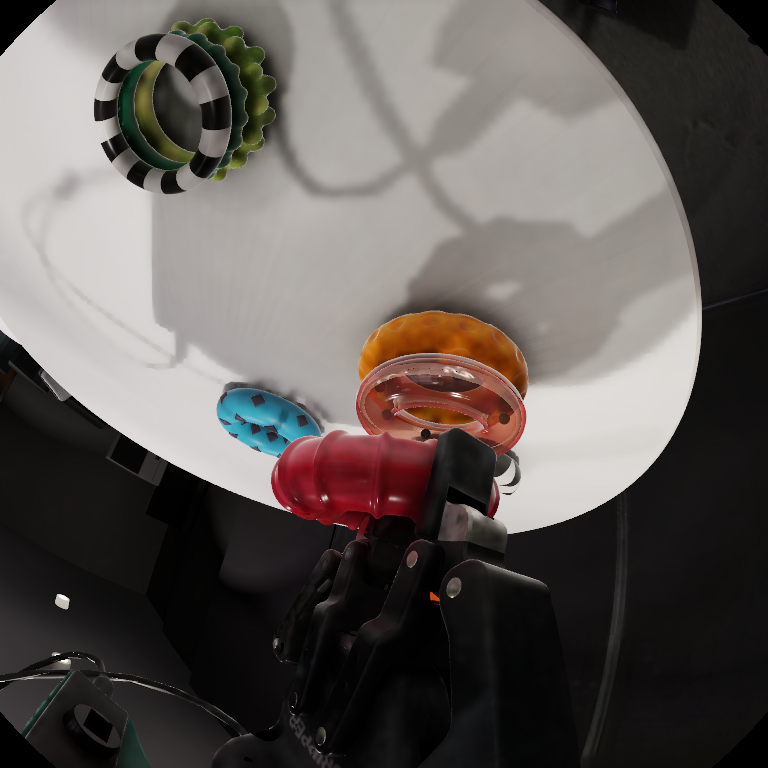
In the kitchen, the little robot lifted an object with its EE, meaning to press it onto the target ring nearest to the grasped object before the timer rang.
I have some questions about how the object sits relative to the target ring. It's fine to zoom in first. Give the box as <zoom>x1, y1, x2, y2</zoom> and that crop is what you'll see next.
<zoom>250, 250, 610, 610</zoom>
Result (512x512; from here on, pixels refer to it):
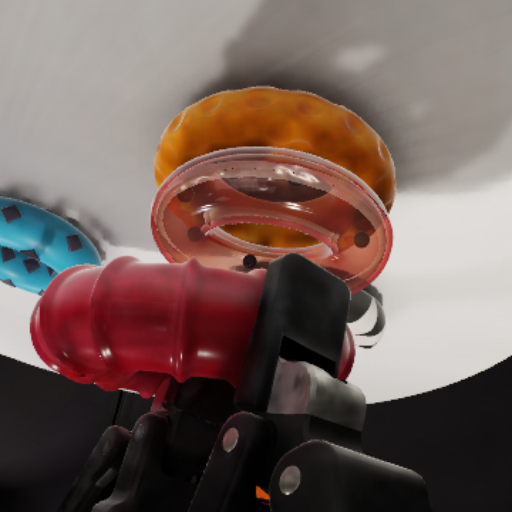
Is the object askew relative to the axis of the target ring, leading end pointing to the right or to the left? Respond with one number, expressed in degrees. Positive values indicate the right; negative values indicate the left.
-6
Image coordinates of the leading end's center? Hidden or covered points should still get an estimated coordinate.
(196, 299)
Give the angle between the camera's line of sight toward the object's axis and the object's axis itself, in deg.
74
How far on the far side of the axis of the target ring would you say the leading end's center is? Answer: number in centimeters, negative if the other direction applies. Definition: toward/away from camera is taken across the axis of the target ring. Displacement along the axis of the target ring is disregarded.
-0.27
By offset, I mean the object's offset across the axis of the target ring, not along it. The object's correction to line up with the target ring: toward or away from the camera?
Away
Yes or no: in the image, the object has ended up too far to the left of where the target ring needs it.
Yes
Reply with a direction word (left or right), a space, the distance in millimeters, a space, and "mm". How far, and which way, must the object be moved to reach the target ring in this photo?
right 19.4 mm
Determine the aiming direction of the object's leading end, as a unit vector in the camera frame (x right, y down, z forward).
[0.11, -0.87, 0.48]
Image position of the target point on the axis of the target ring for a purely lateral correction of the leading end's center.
(257, 314)
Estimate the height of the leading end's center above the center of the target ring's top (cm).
1.66
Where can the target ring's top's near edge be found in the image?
(282, 211)
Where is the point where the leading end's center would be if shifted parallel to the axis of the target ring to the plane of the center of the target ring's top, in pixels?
(207, 252)
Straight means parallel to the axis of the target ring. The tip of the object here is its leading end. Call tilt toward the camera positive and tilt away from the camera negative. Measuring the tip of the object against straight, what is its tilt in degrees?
+4°
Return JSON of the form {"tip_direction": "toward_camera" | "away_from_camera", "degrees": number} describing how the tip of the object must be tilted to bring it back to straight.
{"tip_direction": "away_from_camera", "degrees": 4}
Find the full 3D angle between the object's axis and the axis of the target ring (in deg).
7
